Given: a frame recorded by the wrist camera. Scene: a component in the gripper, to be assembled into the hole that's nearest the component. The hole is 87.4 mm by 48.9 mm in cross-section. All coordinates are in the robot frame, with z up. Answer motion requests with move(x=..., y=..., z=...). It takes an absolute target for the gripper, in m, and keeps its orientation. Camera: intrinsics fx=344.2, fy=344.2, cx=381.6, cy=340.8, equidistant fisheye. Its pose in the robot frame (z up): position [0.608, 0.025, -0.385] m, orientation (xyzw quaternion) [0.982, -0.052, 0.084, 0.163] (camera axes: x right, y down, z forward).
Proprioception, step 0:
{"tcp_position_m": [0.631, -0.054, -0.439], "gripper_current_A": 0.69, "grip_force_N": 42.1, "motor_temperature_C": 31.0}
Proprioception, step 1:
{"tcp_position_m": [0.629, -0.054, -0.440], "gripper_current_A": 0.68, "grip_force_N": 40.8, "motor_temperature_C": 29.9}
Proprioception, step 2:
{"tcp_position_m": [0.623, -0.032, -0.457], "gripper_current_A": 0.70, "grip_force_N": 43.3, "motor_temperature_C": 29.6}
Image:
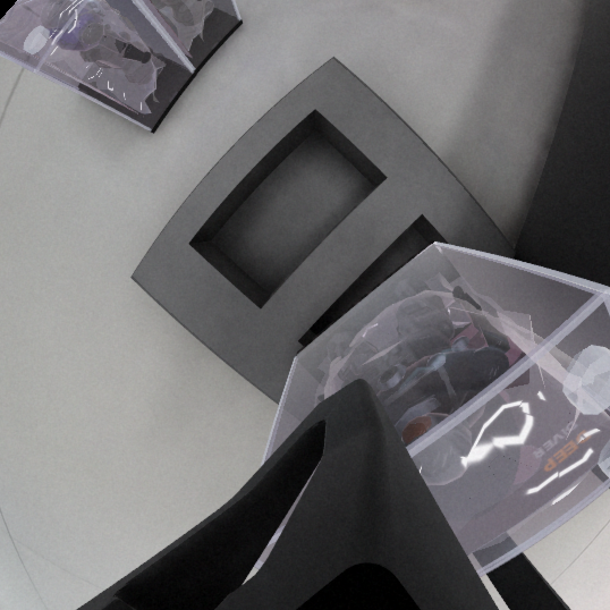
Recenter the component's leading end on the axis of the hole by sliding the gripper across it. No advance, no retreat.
move(x=0.626, y=-0.023, z=-0.457)

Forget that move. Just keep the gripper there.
move(x=0.623, y=-0.032, z=-0.457)

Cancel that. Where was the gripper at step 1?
[0.629, -0.054, -0.440]
